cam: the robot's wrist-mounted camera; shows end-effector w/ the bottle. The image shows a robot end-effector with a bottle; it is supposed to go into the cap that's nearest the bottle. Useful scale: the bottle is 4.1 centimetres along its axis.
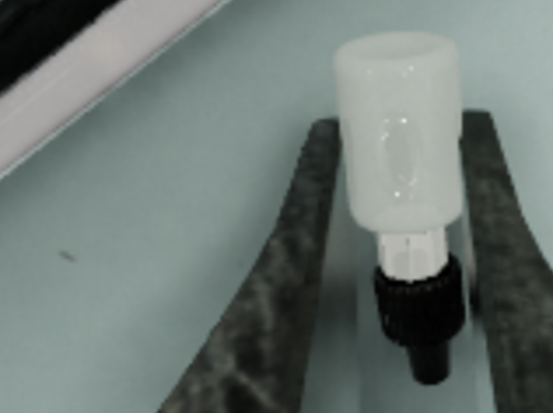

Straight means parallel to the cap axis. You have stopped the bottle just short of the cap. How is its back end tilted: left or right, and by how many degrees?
Right, 3°

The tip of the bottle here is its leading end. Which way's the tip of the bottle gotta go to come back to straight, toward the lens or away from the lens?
Toward
